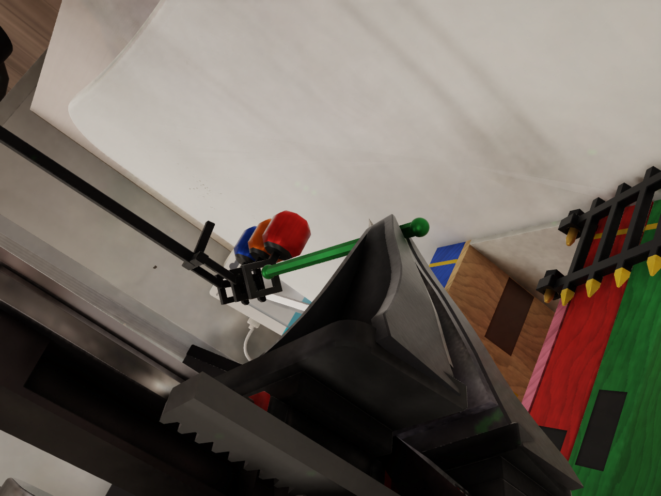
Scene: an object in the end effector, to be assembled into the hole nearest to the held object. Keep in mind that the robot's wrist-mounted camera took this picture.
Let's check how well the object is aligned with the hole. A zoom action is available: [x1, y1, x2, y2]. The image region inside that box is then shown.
[190, 210, 320, 340]
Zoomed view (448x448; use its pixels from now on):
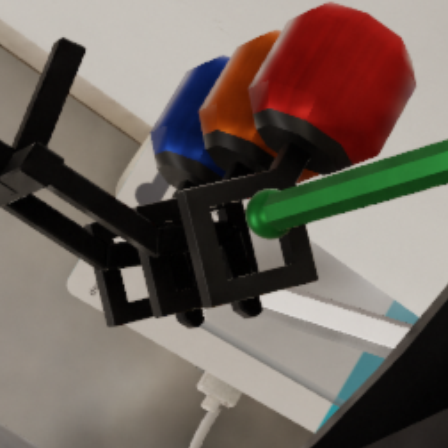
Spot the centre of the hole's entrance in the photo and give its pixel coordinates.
(200, 249)
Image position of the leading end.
(256, 218)
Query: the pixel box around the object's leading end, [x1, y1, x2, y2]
[237, 196, 275, 240]
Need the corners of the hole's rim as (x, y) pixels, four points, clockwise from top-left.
(160, 222), (224, 208), (240, 276), (176, 291)
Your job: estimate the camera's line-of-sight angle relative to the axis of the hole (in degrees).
21°
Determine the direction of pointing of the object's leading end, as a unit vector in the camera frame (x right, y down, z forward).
[-0.65, 0.20, 0.74]
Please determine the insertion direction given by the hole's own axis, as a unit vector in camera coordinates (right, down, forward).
[-0.47, 0.14, 0.87]
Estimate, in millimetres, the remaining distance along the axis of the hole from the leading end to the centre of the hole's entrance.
32 mm
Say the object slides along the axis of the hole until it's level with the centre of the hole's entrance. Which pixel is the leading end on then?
(159, 246)
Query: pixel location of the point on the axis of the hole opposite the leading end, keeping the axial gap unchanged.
(301, 222)
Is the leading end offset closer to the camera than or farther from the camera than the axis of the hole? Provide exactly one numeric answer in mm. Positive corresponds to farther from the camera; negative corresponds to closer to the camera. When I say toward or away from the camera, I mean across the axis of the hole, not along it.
-5
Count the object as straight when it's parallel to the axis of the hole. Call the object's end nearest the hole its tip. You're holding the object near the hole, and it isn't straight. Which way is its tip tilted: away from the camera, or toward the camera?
toward
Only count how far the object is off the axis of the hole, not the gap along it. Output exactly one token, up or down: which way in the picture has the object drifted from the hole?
up
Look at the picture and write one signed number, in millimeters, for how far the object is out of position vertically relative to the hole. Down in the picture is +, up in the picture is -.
-2 mm
